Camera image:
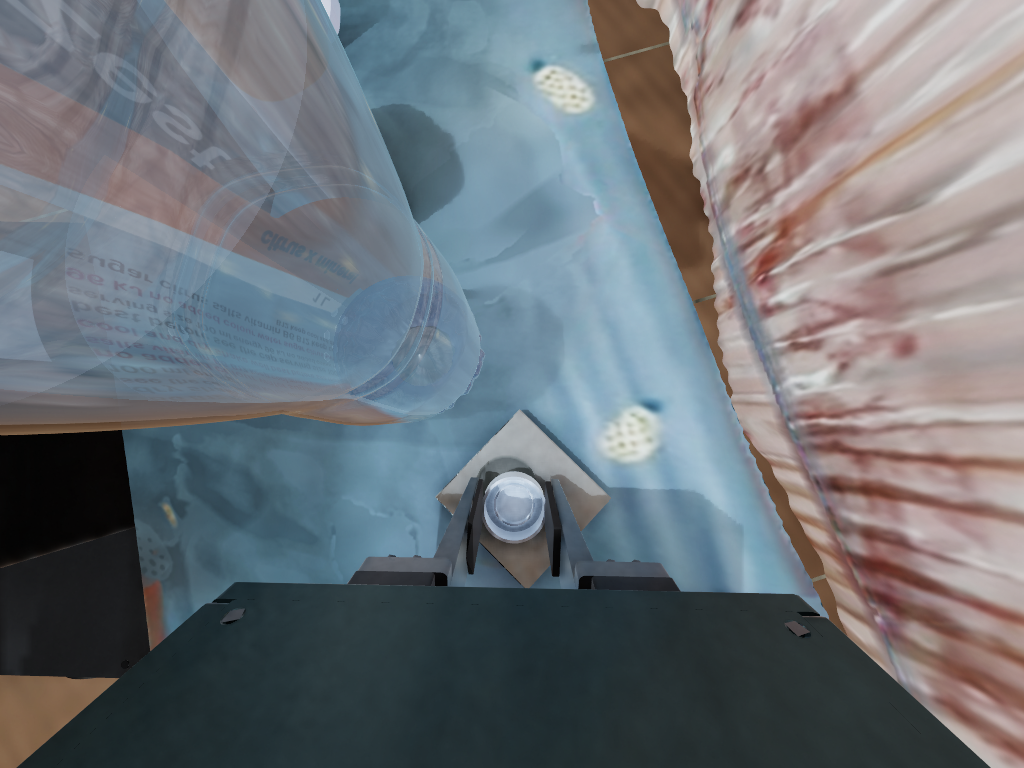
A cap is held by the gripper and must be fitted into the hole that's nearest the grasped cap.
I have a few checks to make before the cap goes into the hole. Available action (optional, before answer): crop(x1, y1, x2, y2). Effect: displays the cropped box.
crop(450, 430, 590, 570)
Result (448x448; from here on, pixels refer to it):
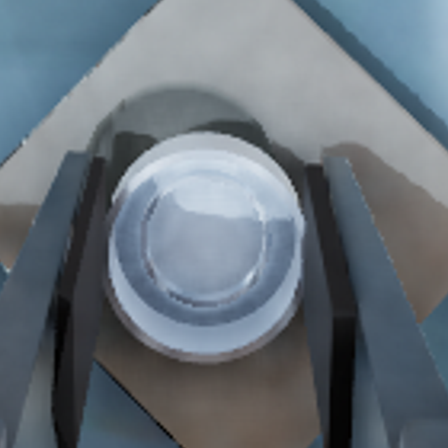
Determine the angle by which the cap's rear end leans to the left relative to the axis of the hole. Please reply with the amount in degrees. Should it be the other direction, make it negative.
0.5
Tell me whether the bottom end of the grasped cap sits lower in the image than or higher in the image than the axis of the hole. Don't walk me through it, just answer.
Lower
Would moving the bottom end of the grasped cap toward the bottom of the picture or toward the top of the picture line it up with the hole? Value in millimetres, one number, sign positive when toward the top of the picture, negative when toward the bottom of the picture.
7
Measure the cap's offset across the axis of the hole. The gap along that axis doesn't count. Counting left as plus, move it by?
5 mm
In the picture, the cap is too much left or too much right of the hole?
Too much right
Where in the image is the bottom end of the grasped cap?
(205, 230)
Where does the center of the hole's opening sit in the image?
(178, 184)
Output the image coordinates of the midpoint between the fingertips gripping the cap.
(205, 223)
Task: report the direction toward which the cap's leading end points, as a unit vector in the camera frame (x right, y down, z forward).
[0.01, 0.03, 1.00]
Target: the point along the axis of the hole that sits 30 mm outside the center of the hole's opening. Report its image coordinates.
(174, 231)
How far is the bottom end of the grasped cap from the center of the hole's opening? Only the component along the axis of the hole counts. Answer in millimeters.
Hard to tell from nearly end-on: probably 0 to 20 mm. A look from the side would settle it.
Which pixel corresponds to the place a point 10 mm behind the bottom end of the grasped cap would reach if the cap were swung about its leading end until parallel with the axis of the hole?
(205, 247)
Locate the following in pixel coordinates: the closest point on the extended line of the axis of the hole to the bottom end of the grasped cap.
(178, 190)
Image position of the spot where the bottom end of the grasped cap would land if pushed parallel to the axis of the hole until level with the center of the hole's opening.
(205, 223)
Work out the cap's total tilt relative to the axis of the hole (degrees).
3.6 deg
